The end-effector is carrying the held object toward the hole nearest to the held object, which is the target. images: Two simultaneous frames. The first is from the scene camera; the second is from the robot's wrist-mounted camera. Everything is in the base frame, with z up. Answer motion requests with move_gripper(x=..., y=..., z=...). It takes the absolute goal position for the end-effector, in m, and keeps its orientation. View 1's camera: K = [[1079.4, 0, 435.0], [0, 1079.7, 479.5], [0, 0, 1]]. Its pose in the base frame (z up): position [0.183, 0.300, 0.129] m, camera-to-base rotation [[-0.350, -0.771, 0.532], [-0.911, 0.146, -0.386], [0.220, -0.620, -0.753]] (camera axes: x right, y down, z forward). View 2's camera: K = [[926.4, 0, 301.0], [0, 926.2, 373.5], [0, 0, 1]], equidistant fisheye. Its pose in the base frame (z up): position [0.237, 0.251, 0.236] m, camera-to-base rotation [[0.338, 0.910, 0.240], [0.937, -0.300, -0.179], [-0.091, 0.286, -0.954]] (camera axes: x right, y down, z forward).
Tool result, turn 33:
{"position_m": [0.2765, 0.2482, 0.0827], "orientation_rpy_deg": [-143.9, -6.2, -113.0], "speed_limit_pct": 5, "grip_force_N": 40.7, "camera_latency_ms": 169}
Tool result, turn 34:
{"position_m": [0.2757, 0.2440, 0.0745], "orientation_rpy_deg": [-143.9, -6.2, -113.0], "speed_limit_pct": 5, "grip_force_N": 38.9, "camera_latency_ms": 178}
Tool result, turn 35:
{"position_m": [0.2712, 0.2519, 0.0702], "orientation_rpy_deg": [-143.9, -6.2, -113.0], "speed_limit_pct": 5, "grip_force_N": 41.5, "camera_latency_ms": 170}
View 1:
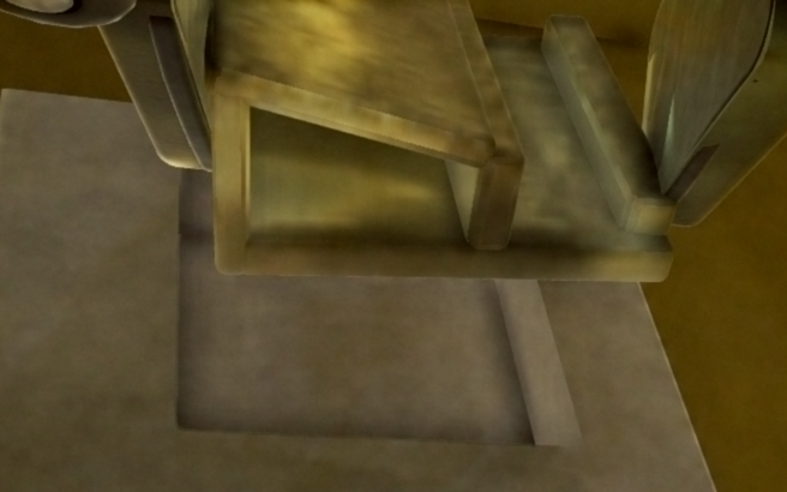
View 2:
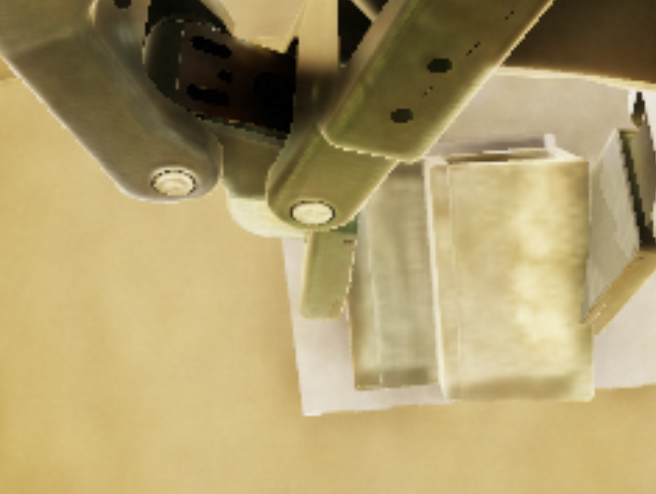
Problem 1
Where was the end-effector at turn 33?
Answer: [0.2765, 0.2482, 0.0827]
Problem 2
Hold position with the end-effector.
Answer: move_gripper(x=0.2712, y=0.2519, z=0.0702)
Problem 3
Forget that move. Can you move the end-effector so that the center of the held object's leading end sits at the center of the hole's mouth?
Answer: move_gripper(x=0.2711, y=0.2541, z=0.0516)
